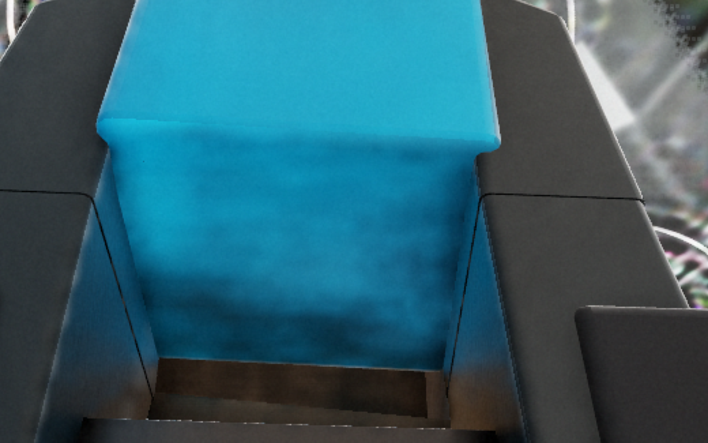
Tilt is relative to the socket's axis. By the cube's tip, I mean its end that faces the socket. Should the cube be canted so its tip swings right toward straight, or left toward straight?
Left
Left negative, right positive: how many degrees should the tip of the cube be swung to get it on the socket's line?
-6°
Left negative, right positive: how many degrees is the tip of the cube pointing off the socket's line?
6°
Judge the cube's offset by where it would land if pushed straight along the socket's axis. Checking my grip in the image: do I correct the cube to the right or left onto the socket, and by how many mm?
Right, 2 mm
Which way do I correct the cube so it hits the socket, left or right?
right
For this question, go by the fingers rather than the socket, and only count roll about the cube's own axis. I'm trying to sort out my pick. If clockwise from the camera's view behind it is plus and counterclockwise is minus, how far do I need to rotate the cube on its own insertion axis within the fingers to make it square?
-3°
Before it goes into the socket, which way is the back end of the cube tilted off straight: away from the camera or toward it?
The back end is tilted 2° toward the camera.
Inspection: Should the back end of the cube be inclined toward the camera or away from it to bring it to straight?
The back end should be inclined 2° away from the camera.
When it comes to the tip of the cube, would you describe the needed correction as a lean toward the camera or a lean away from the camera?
Toward
